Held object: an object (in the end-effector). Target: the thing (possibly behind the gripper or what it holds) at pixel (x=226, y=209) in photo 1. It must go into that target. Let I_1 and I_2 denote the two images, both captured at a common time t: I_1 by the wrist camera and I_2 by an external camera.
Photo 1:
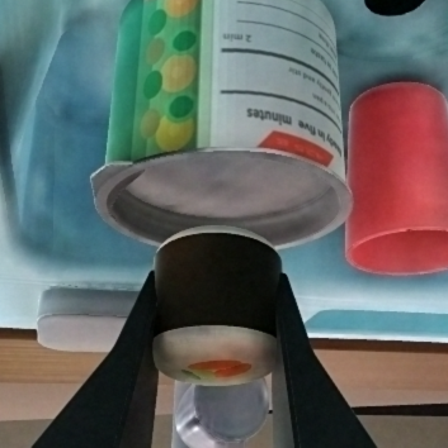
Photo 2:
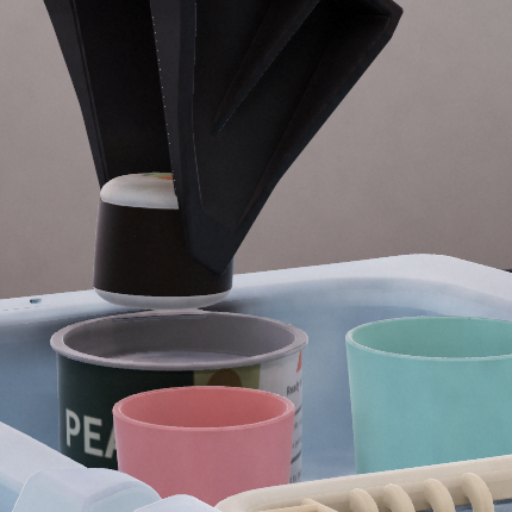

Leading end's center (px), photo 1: [218, 248]
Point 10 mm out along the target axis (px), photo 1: [225, 245]
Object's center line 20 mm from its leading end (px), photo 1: [217, 322]
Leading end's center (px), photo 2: [161, 304]
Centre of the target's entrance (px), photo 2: [179, 337]
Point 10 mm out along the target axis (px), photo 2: [179, 299]
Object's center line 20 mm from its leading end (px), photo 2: [164, 227]
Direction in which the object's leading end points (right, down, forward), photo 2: [-0.05, 0.97, 0.22]
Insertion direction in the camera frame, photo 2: [0.01, 0.96, 0.27]
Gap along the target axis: 9.0 mm
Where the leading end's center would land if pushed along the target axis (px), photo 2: [161, 338]
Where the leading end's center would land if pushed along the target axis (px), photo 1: [219, 216]

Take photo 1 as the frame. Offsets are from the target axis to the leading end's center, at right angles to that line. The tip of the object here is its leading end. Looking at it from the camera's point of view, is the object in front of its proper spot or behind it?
behind

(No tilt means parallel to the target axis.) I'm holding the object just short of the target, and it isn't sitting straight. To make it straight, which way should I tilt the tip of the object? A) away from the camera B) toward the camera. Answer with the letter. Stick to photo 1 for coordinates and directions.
B

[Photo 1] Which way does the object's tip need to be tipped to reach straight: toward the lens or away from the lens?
Toward the lens, by 4°.

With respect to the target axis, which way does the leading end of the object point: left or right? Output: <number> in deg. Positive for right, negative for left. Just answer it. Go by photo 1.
0
